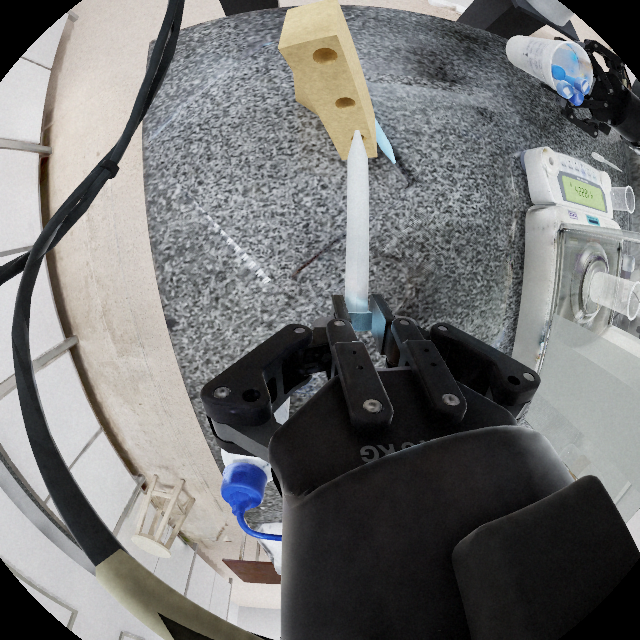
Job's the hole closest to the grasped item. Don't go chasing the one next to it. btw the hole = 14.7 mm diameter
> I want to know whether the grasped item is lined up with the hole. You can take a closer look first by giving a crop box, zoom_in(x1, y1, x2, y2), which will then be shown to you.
zoom_in(290, 80, 420, 210)
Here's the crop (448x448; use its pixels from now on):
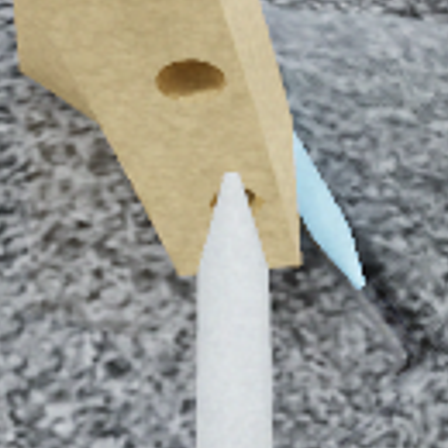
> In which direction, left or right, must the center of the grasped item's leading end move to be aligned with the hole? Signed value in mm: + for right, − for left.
-7.8
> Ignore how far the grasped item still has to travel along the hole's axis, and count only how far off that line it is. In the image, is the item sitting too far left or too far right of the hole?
Right
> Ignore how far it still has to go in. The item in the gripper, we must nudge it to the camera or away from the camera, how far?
Away from the camera, 2.4 mm.
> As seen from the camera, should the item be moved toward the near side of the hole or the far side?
far
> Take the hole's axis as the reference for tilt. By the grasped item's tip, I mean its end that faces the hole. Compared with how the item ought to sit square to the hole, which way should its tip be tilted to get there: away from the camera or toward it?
Away from the camera
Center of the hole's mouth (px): (190, 81)
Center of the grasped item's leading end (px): (231, 175)
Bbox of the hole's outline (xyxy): [155, 59, 226, 103]
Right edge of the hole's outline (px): (226, 82)
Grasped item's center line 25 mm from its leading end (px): (233, 283)
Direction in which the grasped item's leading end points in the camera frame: [0.02, -0.99, -0.14]
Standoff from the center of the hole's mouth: 29.4 mm
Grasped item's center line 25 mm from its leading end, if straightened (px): (234, 277)
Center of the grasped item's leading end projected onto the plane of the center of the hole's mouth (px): (228, 75)
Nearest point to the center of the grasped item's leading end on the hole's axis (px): (191, 182)
